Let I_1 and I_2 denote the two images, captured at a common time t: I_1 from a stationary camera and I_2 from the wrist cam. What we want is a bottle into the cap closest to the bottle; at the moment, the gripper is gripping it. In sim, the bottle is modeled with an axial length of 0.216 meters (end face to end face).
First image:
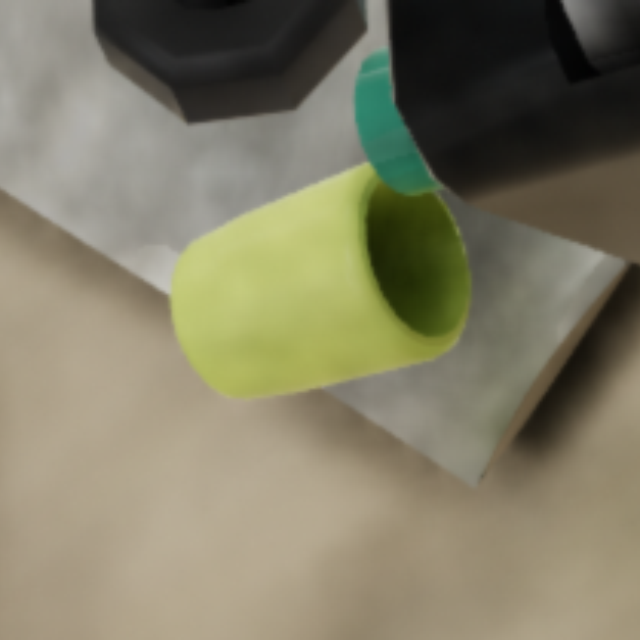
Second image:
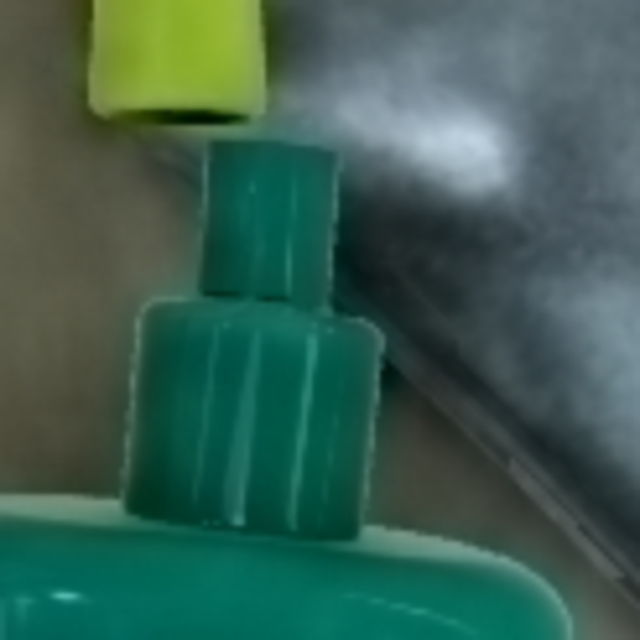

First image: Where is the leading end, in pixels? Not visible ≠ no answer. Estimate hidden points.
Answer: (399, 121)
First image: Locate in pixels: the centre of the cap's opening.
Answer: (416, 256)
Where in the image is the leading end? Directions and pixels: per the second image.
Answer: (273, 147)
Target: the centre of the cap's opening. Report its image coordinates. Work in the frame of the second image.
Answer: (177, 116)
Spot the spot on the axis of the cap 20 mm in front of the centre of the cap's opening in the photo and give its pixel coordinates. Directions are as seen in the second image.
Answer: (175, 406)
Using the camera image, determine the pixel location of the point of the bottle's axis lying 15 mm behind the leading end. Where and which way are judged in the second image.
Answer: (256, 371)
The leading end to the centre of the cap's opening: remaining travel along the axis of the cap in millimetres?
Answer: 2.3 mm
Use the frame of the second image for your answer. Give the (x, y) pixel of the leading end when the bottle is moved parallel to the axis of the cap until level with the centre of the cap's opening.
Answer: (273, 113)
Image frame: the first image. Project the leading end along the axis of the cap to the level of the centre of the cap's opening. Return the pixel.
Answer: (367, 132)
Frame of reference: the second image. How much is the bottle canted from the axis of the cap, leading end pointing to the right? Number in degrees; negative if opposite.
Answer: 4
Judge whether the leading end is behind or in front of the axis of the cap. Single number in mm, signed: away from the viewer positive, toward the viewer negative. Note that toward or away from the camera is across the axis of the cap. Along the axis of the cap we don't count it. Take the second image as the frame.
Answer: -4.4
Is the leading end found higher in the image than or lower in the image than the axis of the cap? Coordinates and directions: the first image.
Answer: Higher
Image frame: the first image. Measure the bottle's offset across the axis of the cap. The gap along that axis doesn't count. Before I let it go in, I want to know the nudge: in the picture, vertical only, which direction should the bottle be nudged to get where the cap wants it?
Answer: Down
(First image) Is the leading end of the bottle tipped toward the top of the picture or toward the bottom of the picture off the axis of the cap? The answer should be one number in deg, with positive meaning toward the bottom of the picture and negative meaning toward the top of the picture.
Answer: -3
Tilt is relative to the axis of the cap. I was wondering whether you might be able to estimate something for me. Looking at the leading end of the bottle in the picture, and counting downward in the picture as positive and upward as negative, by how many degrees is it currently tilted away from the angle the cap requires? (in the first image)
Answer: -3°
